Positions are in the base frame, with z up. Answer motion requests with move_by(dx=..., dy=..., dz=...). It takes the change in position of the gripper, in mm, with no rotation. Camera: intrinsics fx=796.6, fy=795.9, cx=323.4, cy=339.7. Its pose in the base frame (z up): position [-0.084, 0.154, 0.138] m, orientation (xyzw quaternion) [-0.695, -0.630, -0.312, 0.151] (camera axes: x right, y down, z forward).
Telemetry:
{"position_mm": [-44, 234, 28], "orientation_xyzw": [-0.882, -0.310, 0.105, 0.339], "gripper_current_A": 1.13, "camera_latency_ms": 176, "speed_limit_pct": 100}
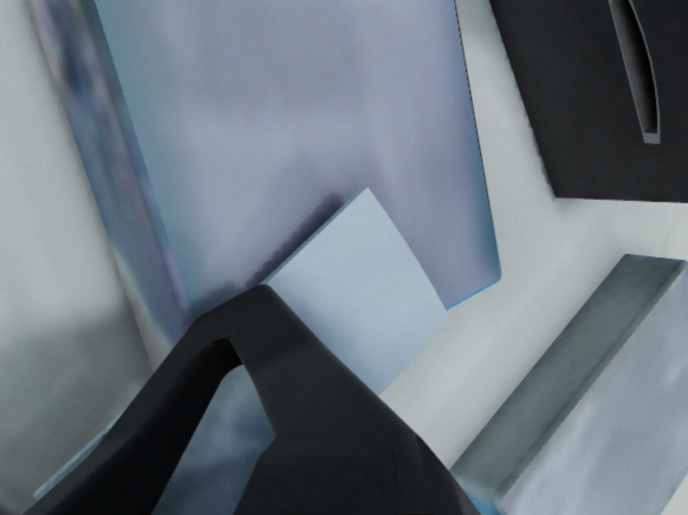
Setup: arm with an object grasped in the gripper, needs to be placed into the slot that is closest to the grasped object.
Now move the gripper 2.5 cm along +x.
move_by(dx=25, dy=0, dz=0)
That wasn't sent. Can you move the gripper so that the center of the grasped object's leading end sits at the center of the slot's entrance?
move_by(dx=-38, dy=68, dz=2)
